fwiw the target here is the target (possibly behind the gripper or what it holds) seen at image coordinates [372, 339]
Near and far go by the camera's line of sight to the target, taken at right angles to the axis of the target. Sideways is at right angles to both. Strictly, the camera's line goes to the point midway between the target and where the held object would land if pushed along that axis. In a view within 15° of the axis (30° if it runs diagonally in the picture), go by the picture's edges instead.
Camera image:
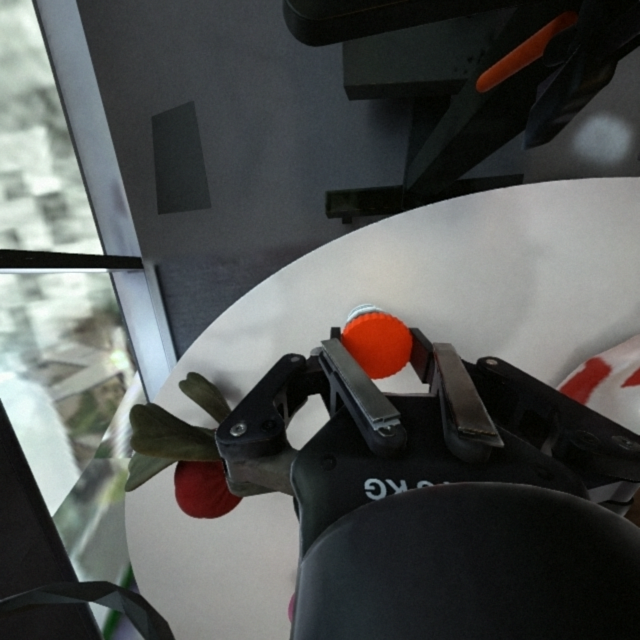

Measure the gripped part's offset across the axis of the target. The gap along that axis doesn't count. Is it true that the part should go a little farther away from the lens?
No

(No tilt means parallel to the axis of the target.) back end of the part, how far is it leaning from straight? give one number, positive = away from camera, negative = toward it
+12.9°

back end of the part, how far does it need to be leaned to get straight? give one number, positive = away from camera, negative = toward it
-12.9°

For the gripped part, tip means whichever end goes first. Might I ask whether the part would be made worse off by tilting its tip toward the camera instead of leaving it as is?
Yes
